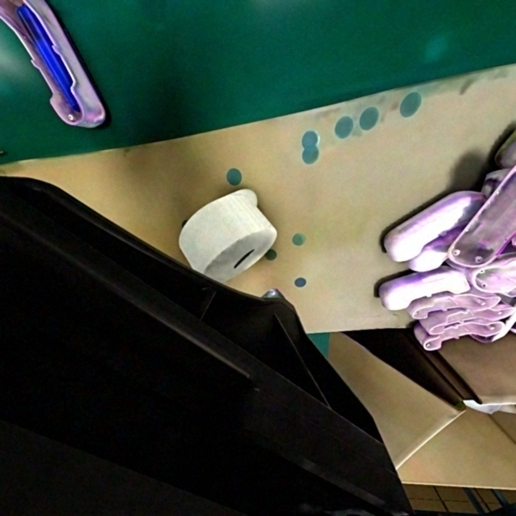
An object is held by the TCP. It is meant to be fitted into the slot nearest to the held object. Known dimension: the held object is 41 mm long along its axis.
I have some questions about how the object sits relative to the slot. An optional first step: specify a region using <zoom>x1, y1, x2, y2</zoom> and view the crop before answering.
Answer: <zoom>200, 220, 300, 320</zoom>
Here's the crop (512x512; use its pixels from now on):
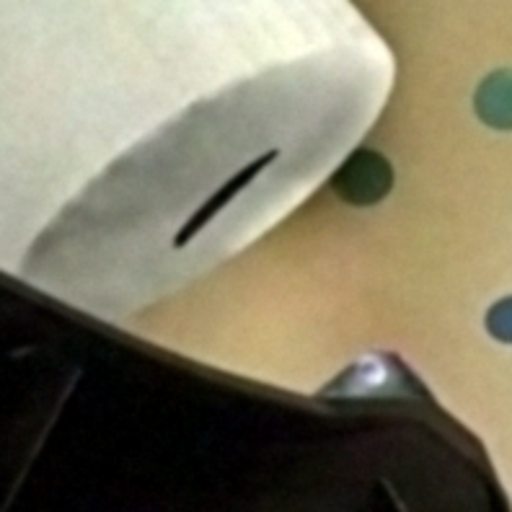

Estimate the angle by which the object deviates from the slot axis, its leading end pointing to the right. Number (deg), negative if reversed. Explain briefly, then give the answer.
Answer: Leading end at (338, 374)
10 mm back along its center line: (377, 428)
If it were straight, that would be at (377, 428)
The difference has a component of 0.4 px to the right
At about 6.62 px/mm, that's 0.4 / 6.62 = 0.1 mm
Its rear end leans asin(0.1 / 10) = 1° that way, so its leading end points to the left
=> -1
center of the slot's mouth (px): (217, 201)
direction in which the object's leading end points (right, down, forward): [-0.59, -0.77, 0.23]
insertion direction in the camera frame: [-0.58, -0.77, 0.25]
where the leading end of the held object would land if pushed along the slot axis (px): (219, 208)
